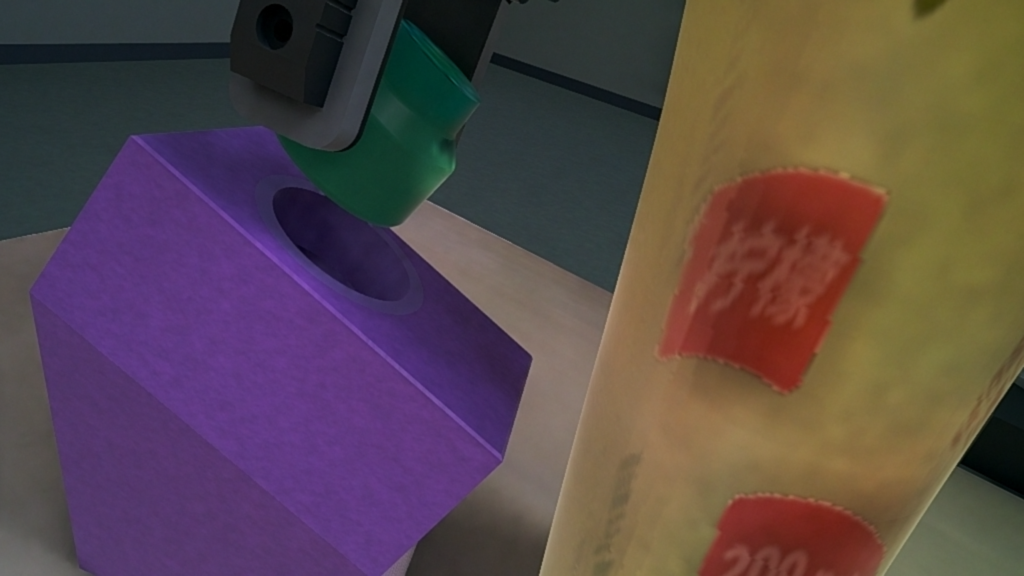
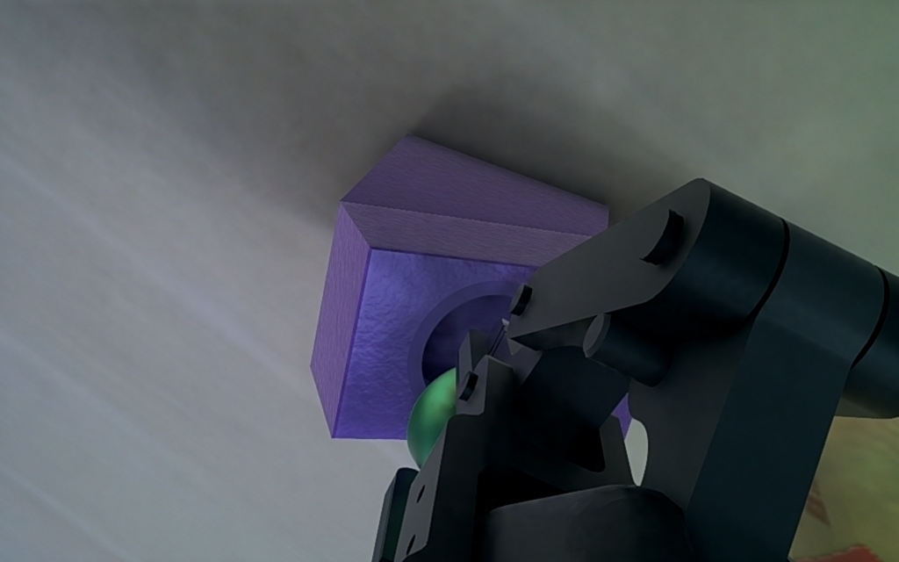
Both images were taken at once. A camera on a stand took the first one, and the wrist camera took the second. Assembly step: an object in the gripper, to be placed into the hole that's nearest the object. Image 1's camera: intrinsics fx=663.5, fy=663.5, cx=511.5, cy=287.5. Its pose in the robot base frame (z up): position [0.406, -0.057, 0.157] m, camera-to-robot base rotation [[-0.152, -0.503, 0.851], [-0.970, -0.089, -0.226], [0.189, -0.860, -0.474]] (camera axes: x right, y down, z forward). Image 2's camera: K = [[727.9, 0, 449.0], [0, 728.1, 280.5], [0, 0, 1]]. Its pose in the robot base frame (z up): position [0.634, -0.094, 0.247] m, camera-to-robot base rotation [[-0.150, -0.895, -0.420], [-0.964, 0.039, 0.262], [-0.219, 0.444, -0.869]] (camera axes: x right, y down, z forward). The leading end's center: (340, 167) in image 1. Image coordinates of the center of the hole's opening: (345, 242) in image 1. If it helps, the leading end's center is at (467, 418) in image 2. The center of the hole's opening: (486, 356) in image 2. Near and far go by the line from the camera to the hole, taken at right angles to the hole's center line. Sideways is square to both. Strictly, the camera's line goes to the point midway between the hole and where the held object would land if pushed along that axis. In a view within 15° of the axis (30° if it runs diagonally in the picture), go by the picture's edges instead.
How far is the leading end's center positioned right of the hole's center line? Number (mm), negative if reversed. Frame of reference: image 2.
-12
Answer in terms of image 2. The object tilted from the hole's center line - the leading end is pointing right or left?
left
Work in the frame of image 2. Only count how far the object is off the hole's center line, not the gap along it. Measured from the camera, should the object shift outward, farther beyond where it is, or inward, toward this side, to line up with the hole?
Inward
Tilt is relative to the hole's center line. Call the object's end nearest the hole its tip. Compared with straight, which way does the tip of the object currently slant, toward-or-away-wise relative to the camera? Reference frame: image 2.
Toward the camera
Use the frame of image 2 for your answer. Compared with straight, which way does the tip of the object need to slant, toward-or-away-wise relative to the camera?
Away from the camera
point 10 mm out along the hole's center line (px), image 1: (373, 208)
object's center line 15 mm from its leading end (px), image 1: (392, 112)
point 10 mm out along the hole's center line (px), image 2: (500, 375)
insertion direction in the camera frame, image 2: [-0.31, -0.36, 0.88]
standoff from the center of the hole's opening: 15 mm
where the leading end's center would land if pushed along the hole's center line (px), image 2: (448, 387)
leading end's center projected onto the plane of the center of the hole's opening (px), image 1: (295, 224)
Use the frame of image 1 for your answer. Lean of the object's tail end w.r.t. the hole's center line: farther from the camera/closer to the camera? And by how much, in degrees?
1° closer
